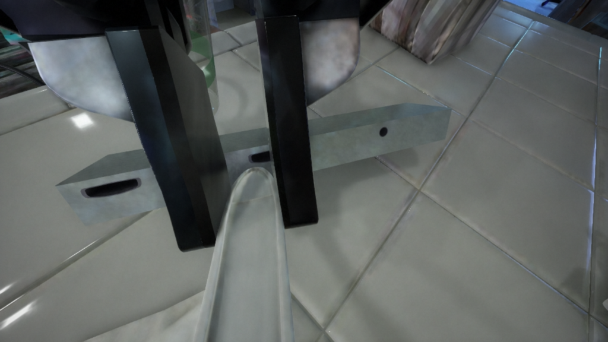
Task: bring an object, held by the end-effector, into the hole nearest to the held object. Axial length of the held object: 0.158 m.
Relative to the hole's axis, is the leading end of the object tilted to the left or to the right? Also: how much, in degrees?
5 degrees right

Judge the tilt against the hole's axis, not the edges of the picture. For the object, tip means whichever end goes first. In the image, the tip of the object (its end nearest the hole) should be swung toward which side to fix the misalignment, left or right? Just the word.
left

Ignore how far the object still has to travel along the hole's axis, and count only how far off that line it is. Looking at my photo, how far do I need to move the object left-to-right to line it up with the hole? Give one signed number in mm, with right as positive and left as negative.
+7.4 mm

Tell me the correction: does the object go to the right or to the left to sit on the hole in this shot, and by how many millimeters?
To the right, 7.4 millimeters

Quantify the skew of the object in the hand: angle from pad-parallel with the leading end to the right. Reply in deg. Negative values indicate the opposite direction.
0

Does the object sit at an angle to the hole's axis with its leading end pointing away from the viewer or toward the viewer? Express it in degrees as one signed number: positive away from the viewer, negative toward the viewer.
5

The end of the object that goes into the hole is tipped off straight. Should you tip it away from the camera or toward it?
toward

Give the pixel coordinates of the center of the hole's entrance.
(270, 155)

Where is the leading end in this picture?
(254, 169)

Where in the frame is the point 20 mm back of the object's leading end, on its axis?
(252, 194)

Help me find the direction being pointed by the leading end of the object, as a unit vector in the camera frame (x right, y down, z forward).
[-0.21, -0.34, 0.92]

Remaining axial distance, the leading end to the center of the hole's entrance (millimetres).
8.8 mm

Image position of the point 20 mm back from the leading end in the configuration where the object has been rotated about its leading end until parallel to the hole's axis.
(261, 198)

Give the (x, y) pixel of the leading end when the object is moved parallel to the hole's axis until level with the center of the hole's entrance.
(252, 161)
